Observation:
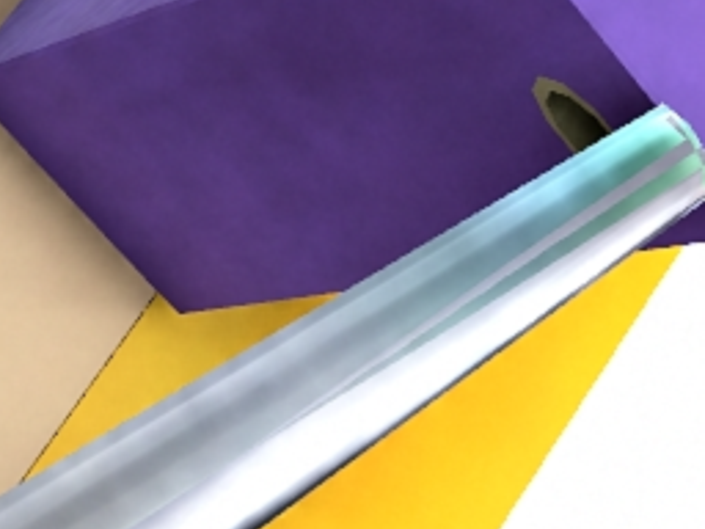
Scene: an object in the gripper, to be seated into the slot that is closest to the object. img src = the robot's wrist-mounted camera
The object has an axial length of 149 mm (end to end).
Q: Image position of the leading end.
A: [696, 143]
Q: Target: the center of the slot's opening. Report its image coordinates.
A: [598, 148]
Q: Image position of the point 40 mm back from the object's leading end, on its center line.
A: [234, 449]
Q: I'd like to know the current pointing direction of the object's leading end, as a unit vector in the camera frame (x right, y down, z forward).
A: [0.84, -0.55, 0.03]
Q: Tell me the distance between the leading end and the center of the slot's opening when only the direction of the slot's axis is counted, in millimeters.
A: 1.1 mm
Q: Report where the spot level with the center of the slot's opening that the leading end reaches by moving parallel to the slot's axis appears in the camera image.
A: [703, 132]
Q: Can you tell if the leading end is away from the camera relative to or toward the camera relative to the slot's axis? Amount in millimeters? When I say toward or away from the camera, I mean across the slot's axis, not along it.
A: Toward, 7.5 mm
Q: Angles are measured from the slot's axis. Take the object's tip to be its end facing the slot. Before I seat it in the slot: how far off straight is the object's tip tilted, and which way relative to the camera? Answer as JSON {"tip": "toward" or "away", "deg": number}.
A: {"tip": "toward", "deg": 13}
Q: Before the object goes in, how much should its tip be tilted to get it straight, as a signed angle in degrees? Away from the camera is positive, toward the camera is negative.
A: +13°
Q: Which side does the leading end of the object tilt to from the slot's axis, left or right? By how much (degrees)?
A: Right, 23°
